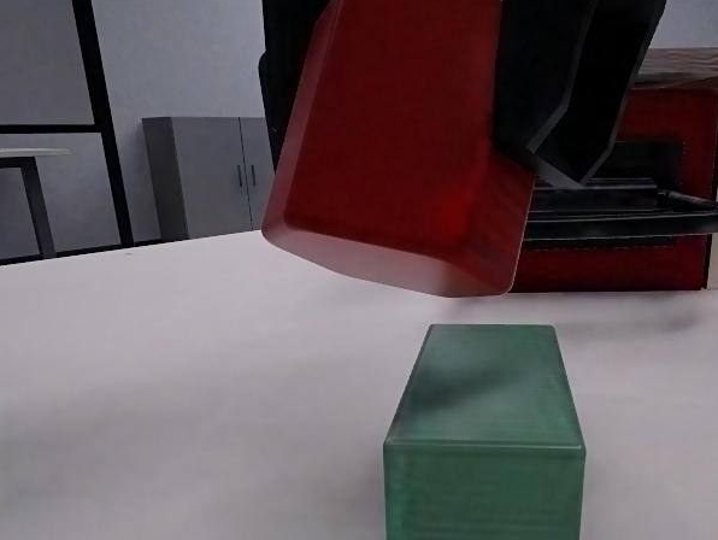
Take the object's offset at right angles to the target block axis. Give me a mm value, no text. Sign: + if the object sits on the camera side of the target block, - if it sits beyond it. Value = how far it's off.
5.3
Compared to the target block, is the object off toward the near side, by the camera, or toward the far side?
Toward the near side, 5.3 mm.
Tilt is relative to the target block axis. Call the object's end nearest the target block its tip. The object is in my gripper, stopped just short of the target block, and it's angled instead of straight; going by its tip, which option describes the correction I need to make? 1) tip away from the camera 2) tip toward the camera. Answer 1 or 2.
1
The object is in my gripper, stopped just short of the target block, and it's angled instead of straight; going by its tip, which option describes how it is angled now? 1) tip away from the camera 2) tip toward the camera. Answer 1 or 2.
2
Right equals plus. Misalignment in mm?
-18.2 mm
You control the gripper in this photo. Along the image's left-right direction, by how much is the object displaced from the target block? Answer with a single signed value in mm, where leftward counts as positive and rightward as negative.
+18.2 mm
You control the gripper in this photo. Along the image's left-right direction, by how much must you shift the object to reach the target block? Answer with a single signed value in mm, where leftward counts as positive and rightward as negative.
-18.2 mm
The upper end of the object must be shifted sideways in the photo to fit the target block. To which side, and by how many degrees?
Left, 14°
